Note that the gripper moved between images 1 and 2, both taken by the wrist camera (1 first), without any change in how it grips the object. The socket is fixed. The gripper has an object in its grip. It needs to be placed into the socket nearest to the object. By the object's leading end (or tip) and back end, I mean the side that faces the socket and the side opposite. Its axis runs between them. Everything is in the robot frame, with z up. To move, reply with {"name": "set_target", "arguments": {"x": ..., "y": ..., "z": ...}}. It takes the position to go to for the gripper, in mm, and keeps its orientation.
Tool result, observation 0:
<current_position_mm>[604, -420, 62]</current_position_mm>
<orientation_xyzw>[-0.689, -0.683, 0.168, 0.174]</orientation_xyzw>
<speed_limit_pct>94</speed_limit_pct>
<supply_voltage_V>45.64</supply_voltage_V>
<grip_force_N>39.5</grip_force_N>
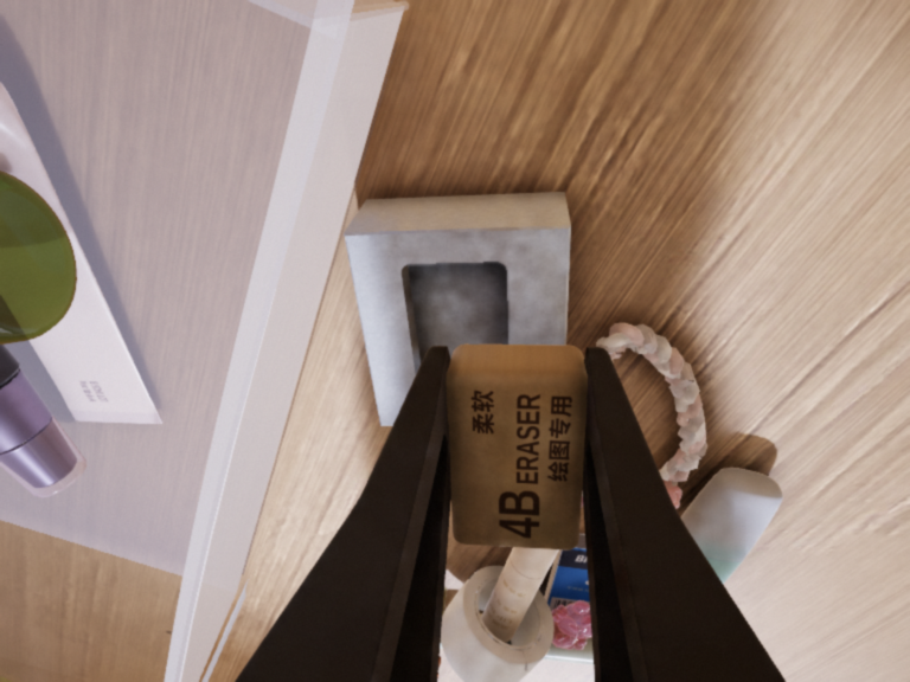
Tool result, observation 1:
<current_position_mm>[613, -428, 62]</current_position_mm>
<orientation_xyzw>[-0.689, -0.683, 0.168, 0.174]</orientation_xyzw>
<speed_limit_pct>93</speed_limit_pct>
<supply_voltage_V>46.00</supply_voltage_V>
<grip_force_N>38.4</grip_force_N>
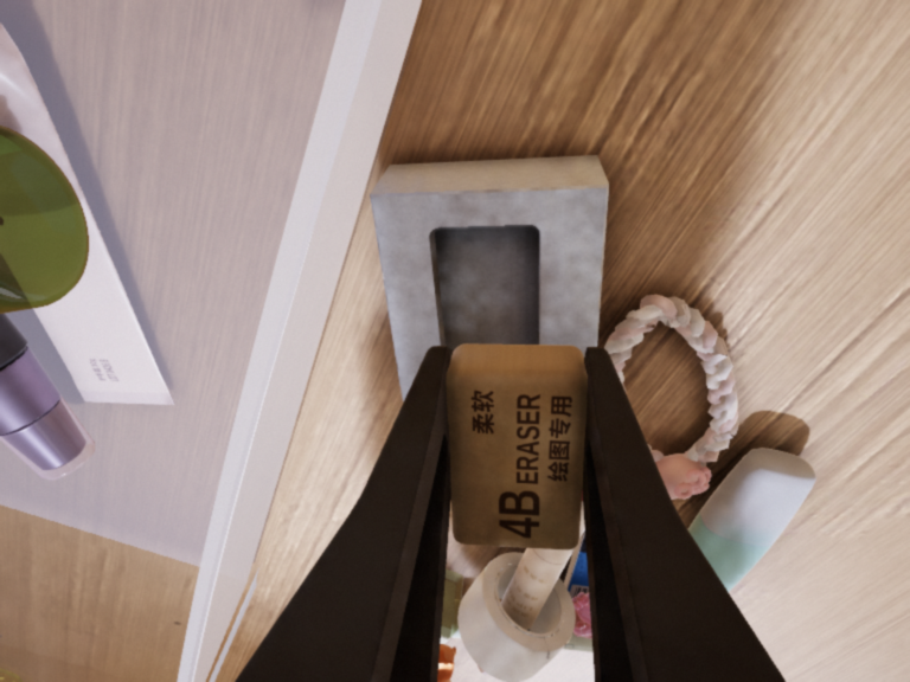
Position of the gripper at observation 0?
[604, -420, 62]
